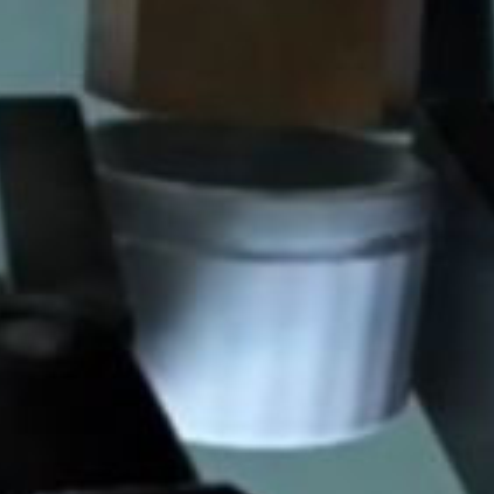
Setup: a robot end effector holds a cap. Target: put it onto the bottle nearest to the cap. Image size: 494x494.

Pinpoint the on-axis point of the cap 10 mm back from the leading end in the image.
[233, 277]
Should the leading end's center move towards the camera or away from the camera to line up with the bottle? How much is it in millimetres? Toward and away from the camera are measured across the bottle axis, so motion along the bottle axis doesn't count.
1.5 mm towards
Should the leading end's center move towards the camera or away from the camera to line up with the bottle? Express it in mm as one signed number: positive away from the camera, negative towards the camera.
-1.5
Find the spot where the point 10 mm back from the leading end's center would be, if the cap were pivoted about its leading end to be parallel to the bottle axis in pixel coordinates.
[233, 278]
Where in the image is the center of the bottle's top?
[248, 98]
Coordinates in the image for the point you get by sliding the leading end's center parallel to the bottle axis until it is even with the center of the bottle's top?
[243, 95]
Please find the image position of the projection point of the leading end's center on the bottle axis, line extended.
[244, 155]
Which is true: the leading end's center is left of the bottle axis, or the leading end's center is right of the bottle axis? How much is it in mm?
0.3 mm left
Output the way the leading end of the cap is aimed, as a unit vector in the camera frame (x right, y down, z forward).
[0.02, -0.98, -0.18]
